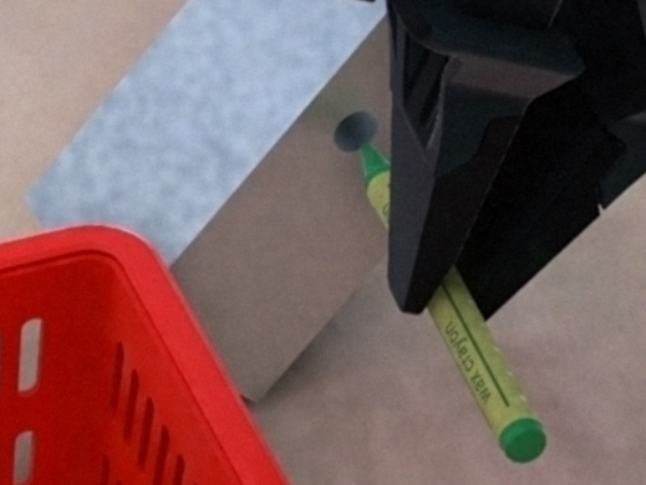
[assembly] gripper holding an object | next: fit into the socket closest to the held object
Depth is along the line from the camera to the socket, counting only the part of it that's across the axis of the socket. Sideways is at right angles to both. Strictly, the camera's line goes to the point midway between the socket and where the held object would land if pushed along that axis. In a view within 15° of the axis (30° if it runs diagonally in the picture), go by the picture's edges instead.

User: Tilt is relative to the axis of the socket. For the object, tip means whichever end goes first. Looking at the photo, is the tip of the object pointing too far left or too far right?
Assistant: It's pointing too far right.
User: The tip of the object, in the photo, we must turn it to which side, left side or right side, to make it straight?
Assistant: left
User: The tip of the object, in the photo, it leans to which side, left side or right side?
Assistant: right
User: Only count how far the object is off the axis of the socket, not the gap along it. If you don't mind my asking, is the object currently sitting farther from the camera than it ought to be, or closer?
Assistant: farther
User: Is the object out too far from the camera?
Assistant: Yes
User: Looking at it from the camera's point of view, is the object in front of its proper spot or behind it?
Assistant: behind
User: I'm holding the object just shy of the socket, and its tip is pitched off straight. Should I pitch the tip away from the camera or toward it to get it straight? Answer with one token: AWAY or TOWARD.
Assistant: TOWARD
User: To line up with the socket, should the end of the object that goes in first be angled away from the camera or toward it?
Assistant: toward
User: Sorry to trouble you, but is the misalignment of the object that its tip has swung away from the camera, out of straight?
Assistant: Yes
